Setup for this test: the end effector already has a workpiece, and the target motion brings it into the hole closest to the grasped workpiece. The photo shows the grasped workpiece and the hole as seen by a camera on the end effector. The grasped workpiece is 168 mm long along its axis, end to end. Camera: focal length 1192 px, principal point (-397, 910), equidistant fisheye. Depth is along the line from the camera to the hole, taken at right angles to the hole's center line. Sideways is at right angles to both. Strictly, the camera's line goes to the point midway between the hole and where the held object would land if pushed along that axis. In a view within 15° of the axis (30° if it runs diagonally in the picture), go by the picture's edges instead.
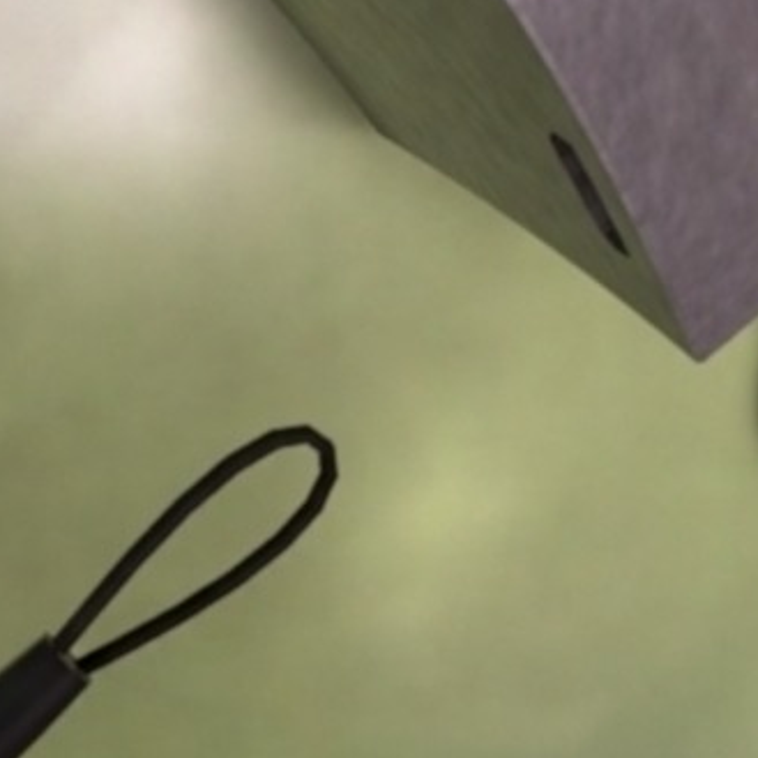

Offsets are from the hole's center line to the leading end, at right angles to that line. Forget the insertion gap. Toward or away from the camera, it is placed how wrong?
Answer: Too much toward the camera
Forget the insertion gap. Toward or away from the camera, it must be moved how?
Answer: Away from the camera
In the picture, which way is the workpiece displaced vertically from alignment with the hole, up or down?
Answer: Down
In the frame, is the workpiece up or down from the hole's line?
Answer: It's down from the line in the frame.
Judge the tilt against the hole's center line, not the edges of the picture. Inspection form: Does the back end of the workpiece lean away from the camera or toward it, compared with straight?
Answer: The back end leans 10° toward the camera.
